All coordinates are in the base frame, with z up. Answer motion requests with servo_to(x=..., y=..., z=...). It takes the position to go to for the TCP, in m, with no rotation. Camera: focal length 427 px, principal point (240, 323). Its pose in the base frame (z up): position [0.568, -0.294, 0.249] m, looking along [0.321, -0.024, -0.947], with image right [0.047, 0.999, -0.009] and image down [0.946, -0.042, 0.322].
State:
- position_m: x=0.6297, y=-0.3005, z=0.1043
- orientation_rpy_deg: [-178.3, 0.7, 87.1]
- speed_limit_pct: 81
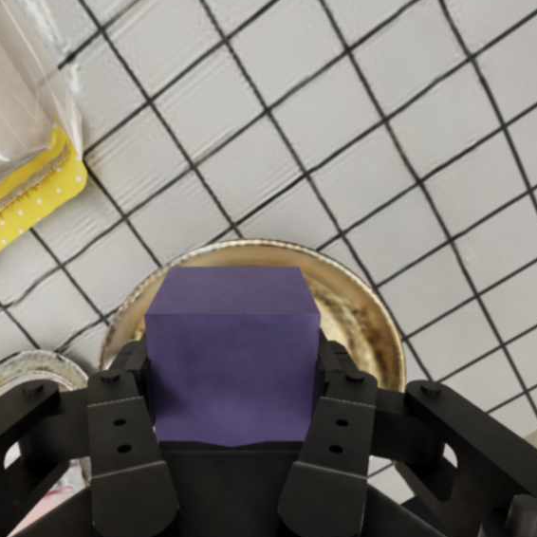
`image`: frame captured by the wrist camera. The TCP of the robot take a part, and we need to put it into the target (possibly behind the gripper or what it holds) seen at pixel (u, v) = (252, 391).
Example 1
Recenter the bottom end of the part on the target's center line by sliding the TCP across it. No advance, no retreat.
servo_to(x=0.6652, y=-0.2944, z=0.1043)
